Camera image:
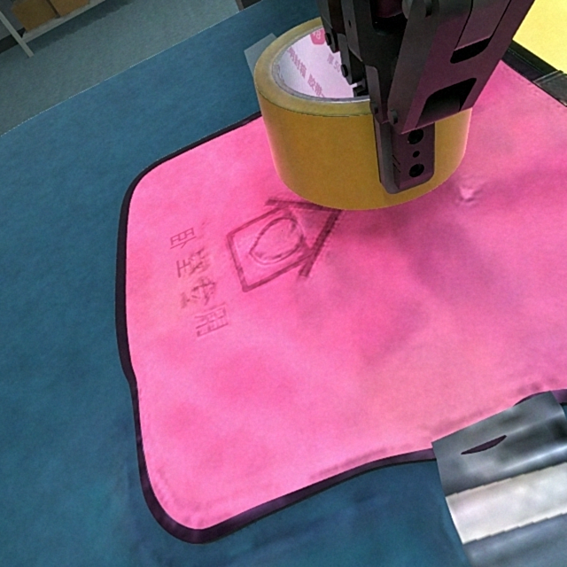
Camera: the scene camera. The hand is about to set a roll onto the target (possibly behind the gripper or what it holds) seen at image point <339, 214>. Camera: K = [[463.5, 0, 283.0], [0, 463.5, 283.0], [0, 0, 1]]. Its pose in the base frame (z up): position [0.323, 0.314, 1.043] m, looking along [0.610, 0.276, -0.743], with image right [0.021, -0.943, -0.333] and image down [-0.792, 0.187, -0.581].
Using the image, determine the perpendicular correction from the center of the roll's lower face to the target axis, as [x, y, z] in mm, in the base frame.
[-8.9, 22.7, 0.0]
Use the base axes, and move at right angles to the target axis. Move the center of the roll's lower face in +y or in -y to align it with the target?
+y
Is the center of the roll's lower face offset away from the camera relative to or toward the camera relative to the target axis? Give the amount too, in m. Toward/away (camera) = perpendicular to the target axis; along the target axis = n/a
0.006 m away
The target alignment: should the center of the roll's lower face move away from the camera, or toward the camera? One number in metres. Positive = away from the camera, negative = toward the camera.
-0.006
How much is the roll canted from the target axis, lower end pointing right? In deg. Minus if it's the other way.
-9
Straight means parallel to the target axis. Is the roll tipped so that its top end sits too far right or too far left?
right
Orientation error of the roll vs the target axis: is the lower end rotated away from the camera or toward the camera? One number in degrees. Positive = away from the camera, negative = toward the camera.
-1
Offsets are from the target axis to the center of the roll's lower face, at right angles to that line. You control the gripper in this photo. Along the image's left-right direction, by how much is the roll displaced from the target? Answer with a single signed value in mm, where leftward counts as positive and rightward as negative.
-24 mm
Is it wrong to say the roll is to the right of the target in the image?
No
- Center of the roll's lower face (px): (362, 145)
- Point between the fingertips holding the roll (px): (396, 156)
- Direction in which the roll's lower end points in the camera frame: [0.18, 0.63, 0.76]
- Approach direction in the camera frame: [0.33, 0.58, 0.74]
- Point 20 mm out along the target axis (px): (330, 189)
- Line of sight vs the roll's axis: 56°
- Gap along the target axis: 0.037 m
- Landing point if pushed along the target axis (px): (375, 195)
